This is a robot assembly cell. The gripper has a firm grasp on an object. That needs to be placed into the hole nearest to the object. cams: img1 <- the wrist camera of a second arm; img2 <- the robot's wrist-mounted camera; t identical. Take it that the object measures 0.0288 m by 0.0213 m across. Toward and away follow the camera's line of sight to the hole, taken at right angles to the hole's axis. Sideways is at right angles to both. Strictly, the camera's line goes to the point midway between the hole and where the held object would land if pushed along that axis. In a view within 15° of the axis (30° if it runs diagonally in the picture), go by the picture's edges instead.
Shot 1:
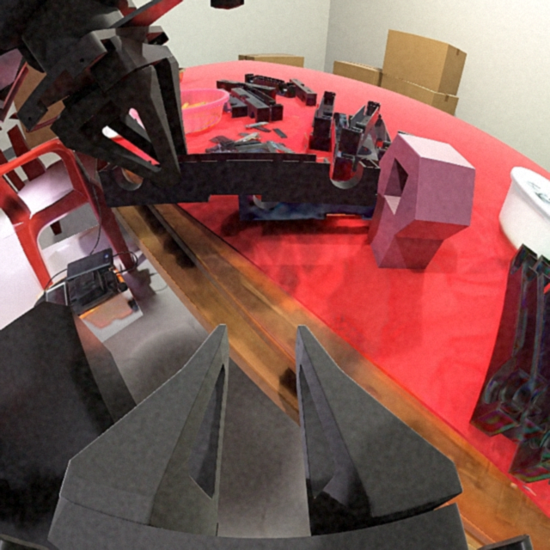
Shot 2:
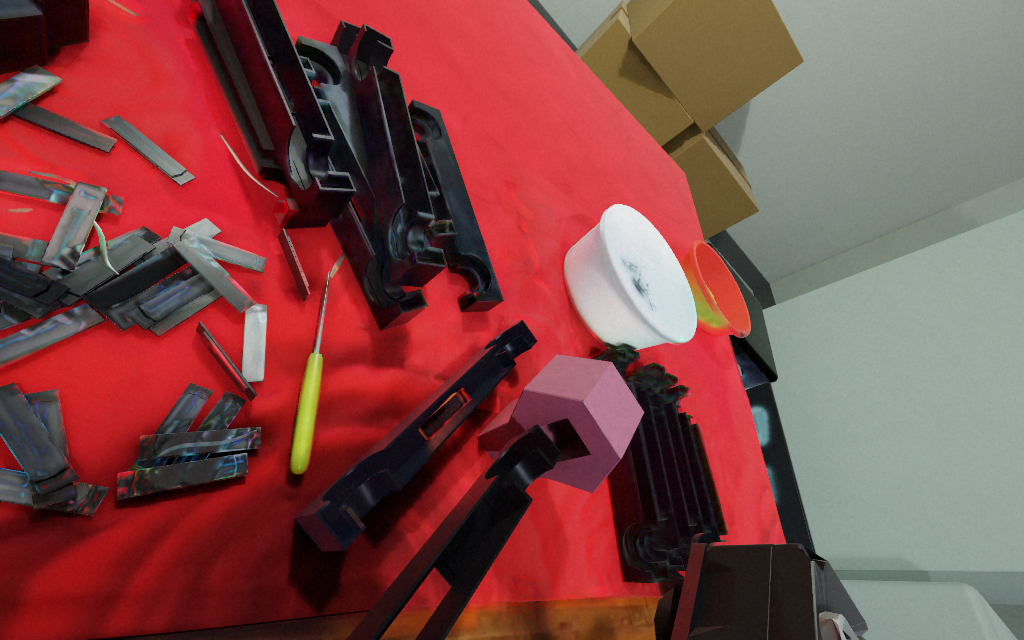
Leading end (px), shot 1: [371, 182]
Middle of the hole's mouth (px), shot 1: [395, 185]
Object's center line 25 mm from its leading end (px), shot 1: [338, 179]
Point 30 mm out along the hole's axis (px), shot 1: [355, 181]
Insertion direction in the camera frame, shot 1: [1.00, 0.01, 0.03]
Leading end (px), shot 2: [534, 446]
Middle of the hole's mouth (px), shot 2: [558, 442]
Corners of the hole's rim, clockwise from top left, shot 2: [527, 430], [567, 418], [591, 454], [550, 463]
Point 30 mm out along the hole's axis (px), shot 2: [534, 476]
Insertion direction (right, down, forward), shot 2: [0.52, -0.39, 0.76]
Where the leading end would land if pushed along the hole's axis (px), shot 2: [545, 431]
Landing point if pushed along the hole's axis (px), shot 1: [389, 184]
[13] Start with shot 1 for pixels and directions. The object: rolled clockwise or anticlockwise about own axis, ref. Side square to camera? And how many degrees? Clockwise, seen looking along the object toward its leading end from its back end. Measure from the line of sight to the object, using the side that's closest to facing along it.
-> 20 degrees clockwise
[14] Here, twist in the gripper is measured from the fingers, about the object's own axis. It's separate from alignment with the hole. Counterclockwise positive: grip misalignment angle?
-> +9°
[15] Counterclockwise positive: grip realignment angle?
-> -9°
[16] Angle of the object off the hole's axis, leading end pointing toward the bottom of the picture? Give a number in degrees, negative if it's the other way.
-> 0
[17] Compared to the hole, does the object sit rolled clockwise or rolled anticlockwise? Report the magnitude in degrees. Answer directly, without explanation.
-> 9 degrees anticlockwise
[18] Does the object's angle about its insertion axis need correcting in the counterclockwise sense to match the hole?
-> No.
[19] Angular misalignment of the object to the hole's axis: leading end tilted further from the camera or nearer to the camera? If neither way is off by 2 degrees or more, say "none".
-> none
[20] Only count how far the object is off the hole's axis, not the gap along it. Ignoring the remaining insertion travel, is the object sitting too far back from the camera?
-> Yes.
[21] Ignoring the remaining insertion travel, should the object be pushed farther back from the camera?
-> No.
